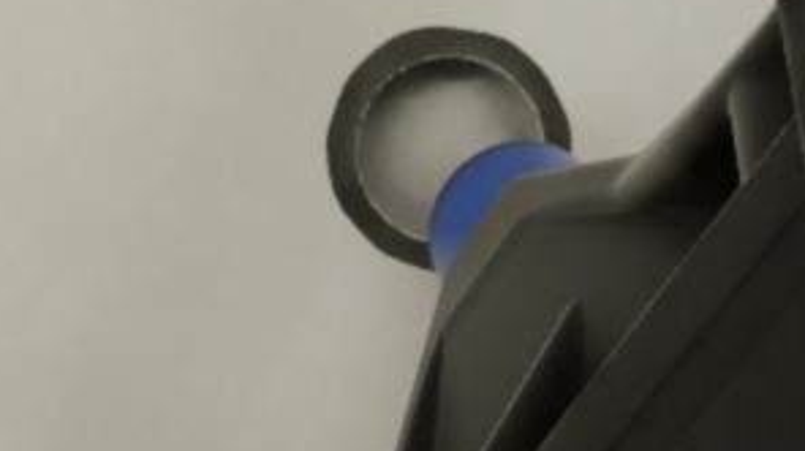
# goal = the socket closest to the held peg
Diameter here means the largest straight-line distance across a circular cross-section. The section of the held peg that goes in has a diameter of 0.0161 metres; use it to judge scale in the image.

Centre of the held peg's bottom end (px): (517, 228)
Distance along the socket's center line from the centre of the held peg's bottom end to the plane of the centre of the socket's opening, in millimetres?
Unclear from nearly end-on: about 0 to 10 mm. A look from the side would settle it.
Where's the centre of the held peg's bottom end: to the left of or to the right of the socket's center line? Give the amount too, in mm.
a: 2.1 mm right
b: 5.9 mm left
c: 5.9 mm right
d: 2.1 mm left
c
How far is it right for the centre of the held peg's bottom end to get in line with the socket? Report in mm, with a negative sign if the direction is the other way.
-5.9
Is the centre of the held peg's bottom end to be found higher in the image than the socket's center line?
No
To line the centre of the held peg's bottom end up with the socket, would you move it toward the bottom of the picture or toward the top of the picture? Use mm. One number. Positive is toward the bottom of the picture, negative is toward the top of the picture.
-6.9
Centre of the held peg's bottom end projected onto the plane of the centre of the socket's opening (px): (515, 226)
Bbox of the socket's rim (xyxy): [354, 54, 545, 245]
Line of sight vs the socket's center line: 0°
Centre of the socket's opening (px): (450, 149)
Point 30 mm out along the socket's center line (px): (452, 151)
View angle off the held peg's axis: 21°
